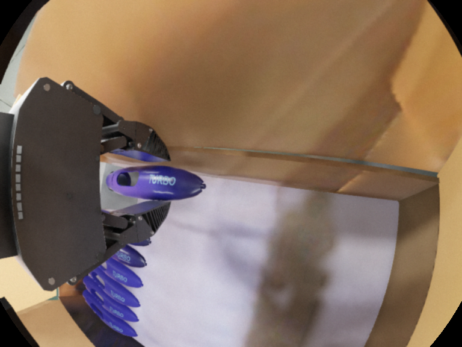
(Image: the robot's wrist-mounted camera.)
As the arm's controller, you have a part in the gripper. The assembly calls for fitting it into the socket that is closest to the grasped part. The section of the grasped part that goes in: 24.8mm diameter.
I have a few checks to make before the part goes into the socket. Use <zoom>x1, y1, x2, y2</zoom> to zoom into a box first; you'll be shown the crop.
<zoom>70, 130, 170, 230</zoom>
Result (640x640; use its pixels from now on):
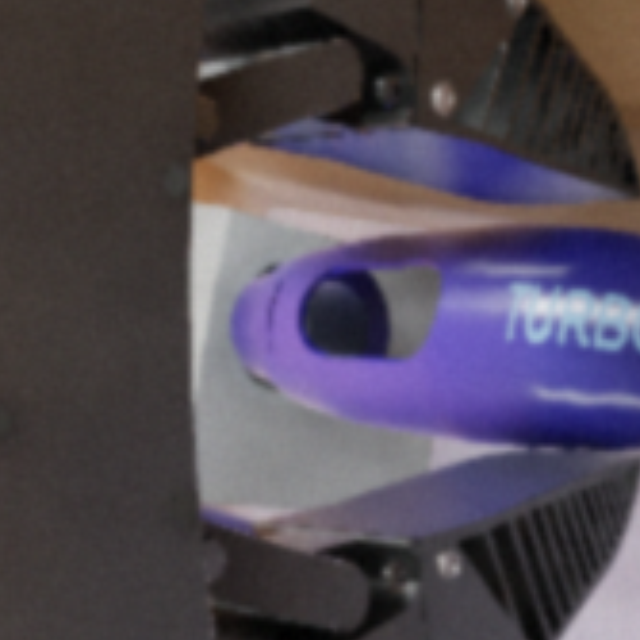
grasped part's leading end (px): (273, 326)
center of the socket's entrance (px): (287, 327)
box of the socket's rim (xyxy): [234, 261, 337, 392]
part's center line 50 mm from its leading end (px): (382, 331)
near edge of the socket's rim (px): (236, 313)
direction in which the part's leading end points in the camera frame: [-0.90, 0.01, 0.43]
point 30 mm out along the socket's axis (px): (357, 345)
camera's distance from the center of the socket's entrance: 29.1 cm
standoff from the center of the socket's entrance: 2.2 mm
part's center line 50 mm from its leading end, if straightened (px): (397, 359)
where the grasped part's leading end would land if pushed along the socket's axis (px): (268, 325)
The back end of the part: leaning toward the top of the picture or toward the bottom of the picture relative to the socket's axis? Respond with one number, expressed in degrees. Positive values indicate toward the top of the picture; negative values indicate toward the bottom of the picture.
5
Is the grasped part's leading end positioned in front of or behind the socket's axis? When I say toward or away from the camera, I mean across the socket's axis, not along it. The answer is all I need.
in front
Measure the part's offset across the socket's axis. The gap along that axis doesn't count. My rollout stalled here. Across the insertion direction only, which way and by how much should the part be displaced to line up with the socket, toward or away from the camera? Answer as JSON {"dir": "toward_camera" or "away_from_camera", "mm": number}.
{"dir": "away_from_camera", "mm": 5.6}
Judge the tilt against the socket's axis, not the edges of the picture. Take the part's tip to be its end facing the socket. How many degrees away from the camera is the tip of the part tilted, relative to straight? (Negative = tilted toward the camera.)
6°
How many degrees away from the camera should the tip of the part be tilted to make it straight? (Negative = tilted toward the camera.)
-6°
